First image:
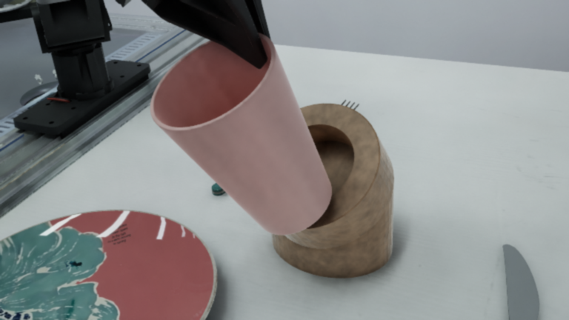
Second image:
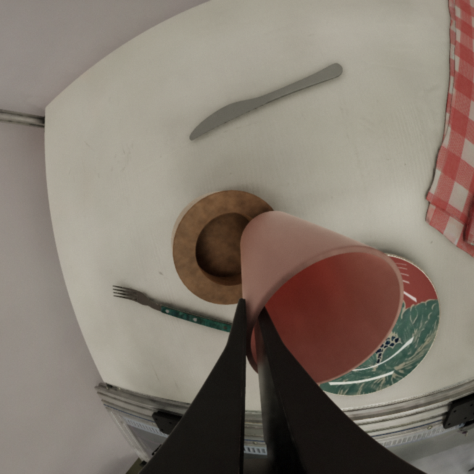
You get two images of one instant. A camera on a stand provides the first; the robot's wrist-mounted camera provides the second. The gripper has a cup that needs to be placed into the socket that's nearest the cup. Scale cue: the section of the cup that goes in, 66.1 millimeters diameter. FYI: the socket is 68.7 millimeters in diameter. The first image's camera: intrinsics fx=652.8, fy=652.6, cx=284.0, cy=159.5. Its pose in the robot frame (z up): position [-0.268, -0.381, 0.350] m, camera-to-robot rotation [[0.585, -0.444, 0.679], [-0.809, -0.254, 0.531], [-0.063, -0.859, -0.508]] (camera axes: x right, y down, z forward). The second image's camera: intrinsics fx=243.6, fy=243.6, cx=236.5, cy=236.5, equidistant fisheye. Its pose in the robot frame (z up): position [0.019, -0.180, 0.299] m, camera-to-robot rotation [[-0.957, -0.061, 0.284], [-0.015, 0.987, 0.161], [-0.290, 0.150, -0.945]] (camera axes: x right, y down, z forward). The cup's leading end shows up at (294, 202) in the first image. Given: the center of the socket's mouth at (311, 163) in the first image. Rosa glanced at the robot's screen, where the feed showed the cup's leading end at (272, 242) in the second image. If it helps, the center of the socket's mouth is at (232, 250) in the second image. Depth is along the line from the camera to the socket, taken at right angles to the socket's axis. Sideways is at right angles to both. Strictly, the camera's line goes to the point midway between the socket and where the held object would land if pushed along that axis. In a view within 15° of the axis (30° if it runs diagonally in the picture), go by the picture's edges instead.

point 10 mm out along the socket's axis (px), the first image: (306, 157)
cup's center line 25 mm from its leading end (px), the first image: (280, 181)
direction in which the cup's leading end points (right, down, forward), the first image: [0.42, 0.64, 0.64]
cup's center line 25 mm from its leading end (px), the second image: (279, 252)
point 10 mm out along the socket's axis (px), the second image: (236, 252)
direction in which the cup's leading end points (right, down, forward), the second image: [-0.11, -0.32, 0.94]
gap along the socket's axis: 7.5 mm
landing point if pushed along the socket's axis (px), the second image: (269, 241)
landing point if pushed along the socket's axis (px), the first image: (298, 206)

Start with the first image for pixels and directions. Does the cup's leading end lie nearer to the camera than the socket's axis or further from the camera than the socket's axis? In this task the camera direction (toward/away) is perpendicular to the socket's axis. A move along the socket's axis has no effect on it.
nearer

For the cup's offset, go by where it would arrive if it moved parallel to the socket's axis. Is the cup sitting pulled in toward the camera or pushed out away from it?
Pulled in toward the camera, 22.9 mm.

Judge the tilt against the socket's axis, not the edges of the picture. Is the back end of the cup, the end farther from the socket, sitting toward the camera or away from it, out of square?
Away from it

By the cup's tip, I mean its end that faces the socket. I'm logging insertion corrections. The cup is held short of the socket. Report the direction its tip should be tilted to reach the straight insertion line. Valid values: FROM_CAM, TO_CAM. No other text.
FROM_CAM
